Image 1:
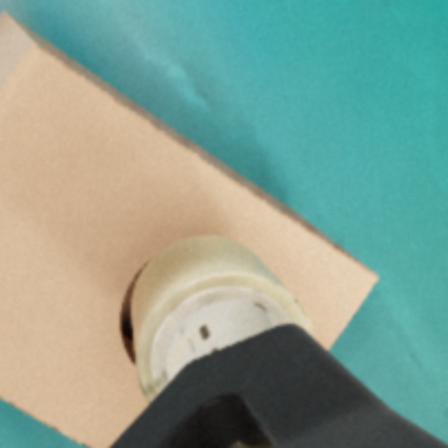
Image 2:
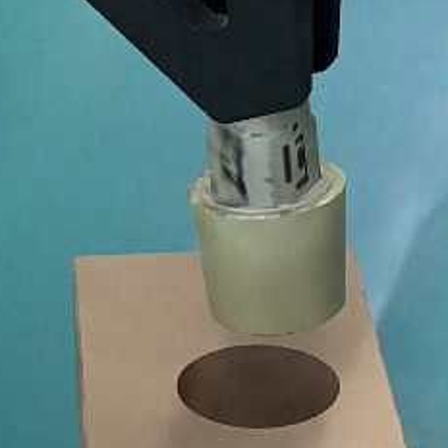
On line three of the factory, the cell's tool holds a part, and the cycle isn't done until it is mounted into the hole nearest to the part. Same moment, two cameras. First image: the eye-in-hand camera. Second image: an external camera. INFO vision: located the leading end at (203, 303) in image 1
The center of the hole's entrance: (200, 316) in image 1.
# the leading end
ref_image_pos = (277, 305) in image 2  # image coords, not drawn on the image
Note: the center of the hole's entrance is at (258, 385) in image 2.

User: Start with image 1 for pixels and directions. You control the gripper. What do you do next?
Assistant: Swing the part's rear end 5.7° right and 2.1° toward the top of the picture, pivoting on its leading end. Move the part 2.1 mm right and 5.6 mm toward the bottom of the picture. Then slide it straight in.
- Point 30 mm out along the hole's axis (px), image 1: (259, 391)
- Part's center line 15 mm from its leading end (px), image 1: (220, 344)
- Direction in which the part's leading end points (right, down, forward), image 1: [-0.23, -0.11, 0.97]
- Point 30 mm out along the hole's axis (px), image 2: (260, 203)
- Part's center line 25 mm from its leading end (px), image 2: (263, 148)
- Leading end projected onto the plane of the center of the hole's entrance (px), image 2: (276, 366)
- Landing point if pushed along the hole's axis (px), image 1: (185, 281)
